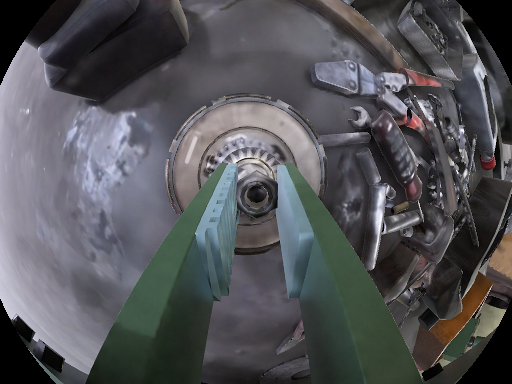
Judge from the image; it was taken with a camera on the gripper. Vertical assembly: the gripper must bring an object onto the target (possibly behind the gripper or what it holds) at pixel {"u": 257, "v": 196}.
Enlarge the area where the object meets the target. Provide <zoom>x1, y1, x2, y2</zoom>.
<zoom>210, 140, 310, 240</zoom>
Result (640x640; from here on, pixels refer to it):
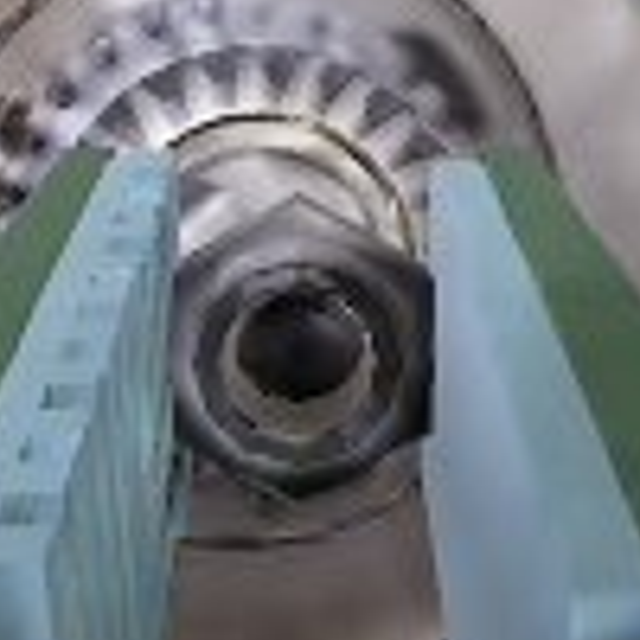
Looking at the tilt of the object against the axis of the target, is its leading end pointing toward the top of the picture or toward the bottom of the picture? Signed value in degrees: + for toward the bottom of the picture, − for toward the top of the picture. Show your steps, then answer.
Leading end at [298, 335]
10 mm back along its center line: [297, 370]
If it were straight, that would be at [316, 370]
The difference has a component of 0.0 px toward the top of the picture
At about 16.47 px/mm, that's 0.0 / 16.47 = 0.0 mm
Its rear end leans asin(0.0 / 10) = 0° that way
So: 0
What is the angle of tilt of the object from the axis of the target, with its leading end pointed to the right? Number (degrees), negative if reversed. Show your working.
Leading end at [298, 335]
10 mm back along its center line: [297, 370]
If it were straight, that would be at [316, 370]
The difference has a component of 19.4 px to the left
At about 16.85 px/mm, that's 19.4 / 16.85 = 1.2 mm
Its rear end leans asin(1.2 / 10) = 7° that way, so its leading end points to the right
So: 7
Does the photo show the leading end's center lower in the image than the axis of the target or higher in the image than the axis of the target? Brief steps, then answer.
Leading end at [298, 335], target at [302, 360]
Gap along the axis ≈ 1.4 mm
Pushed straight on, it lands at [296, 331]
Its miss has a component of 29.1 px toward the top of the picture
Scale that way ≈ 14.31 px/mm
Offset = 29.1 / 14.31 = 2.0 mm
So: Higher
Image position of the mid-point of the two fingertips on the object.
[298, 320]
